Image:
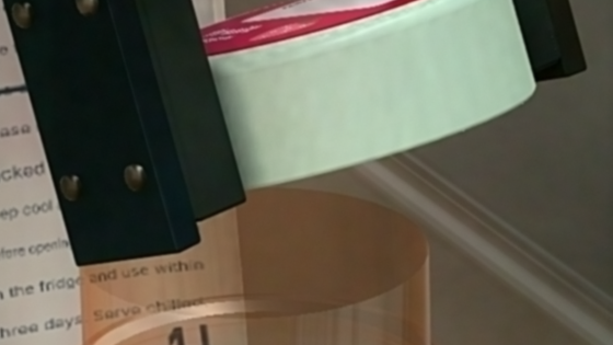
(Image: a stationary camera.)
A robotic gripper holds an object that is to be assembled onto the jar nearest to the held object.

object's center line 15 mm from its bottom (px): [311, 35]
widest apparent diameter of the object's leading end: 406 px
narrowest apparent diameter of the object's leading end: 54 px
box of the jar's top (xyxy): [77, 184, 426, 317]
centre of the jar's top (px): [253, 249]
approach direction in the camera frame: [0.06, 0.93, 0.36]
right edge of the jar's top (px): [430, 242]

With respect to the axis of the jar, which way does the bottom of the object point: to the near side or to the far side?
near side

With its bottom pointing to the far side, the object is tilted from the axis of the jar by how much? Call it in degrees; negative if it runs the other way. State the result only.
-13.4
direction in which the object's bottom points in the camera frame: [0.26, 0.96, 0.12]
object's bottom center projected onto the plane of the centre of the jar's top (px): [342, 214]
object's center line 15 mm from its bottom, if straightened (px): [335, 37]

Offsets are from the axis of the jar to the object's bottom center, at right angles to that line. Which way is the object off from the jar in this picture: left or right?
right
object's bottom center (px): [339, 141]

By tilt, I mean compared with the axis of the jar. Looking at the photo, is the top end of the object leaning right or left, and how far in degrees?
Left, 12.6°

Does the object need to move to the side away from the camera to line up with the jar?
No

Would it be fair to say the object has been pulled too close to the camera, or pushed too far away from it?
pushed
